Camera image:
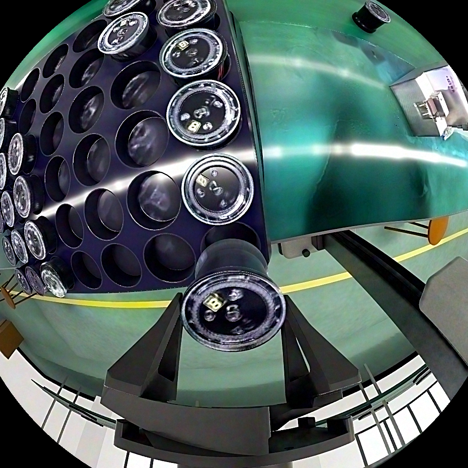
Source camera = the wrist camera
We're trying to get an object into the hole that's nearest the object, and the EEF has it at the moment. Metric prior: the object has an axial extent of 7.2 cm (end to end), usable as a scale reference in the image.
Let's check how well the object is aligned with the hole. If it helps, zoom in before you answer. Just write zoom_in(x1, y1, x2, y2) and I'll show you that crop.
zoom_in(180, 150, 380, 350)
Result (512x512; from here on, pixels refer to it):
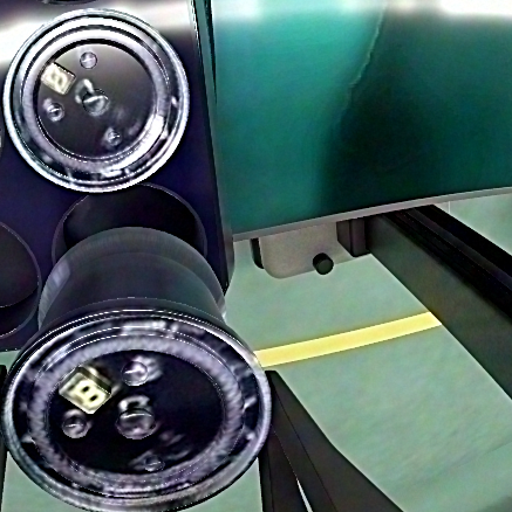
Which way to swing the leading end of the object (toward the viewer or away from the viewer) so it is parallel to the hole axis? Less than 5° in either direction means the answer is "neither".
toward
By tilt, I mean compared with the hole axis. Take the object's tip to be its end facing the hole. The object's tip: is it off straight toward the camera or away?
Away, by 6°.
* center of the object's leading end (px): (132, 312)
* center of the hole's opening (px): (129, 254)
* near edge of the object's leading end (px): (129, 225)
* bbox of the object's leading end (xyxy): [43, 225, 221, 386]
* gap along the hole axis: 54.6 mm
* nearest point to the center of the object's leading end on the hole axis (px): (131, 313)
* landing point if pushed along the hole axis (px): (130, 253)
